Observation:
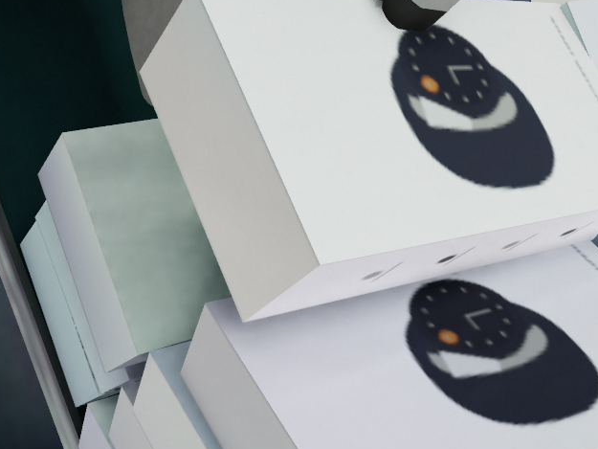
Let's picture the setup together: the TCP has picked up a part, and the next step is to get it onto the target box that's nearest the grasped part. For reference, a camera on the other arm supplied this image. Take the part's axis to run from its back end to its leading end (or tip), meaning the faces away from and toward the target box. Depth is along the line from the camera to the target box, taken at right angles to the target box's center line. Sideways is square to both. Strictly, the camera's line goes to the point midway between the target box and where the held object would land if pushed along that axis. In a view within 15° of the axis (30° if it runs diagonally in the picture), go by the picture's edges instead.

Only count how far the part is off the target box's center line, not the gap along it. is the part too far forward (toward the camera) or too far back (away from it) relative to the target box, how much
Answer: too far back, 4.2 mm

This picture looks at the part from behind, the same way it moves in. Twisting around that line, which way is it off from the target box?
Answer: Clockwise.

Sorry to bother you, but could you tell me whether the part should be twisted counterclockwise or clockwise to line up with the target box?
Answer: Counterclockwise

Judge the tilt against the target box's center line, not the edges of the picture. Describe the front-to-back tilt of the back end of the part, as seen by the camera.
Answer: Leaning away from the camera

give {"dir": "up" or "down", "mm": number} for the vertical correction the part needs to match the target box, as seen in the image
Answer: {"dir": "up", "mm": 9.8}

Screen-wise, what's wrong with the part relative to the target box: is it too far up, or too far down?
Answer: It's too far down on the screen.

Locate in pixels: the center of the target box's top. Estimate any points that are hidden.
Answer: (290, 199)

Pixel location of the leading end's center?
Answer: (388, 168)

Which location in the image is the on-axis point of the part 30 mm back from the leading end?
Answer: (457, 112)

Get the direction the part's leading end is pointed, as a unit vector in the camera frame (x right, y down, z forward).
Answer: [-0.42, 0.37, 0.83]

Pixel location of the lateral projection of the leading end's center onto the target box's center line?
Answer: (364, 148)
